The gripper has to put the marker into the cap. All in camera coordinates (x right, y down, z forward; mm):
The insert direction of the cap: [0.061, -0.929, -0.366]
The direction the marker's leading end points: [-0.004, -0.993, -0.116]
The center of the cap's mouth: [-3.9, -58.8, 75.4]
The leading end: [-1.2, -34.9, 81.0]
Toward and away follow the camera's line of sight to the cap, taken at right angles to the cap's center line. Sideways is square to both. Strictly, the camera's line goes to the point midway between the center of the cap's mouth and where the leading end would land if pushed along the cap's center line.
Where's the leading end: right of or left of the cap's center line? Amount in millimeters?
right, 4.0 mm
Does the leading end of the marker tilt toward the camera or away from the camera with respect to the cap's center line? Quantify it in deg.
away, 15°
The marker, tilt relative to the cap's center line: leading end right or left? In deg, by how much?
left, 3°
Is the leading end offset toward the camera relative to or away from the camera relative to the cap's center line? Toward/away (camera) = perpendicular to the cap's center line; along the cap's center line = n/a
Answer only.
toward
